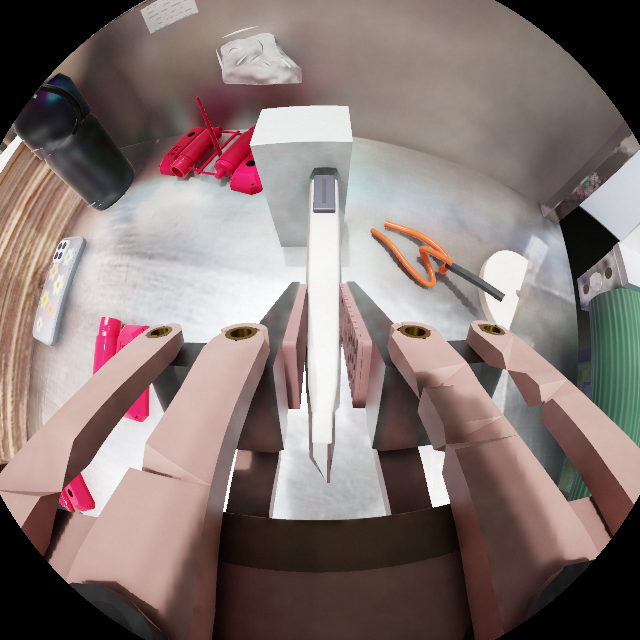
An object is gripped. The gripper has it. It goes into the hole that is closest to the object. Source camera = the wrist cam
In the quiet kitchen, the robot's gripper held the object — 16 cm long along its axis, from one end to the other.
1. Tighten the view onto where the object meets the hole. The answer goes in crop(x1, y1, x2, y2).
crop(230, 130, 370, 270)
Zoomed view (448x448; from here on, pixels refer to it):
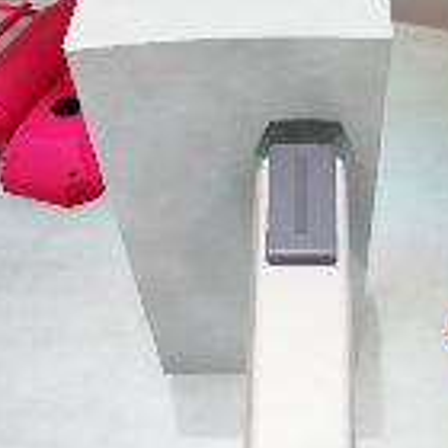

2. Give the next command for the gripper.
It's lined up and straight, so push it straight in.

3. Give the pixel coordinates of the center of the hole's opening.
(303, 141)

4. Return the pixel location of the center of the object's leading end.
(300, 159)

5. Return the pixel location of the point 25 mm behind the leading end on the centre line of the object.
(300, 258)

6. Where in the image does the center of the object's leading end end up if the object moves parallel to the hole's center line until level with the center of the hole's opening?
(300, 142)

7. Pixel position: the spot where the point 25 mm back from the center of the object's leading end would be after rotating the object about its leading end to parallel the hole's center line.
(299, 260)

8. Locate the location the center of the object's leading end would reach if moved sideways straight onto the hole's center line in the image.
(303, 157)

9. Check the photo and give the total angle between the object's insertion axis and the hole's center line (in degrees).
1°
